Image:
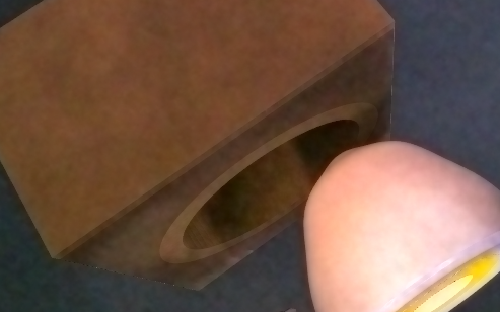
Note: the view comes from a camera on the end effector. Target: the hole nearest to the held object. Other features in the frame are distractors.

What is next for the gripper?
Tilt the held object's tail end 2° to the right and 9° away from the viewer, pivoting on its leading end. Move the held object 14 mm to the left. Then guide it straight in.
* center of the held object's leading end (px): (340, 157)
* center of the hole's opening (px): (274, 187)
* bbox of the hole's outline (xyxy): [183, 119, 359, 249]
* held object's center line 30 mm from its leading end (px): (434, 291)
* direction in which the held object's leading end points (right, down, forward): [-0.51, -0.73, 0.46]
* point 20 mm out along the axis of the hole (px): (335, 274)
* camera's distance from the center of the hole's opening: 12.4 cm
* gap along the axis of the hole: 3 mm
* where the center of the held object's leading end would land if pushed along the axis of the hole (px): (331, 145)
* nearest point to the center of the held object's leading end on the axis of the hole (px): (283, 199)
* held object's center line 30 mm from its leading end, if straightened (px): (440, 290)
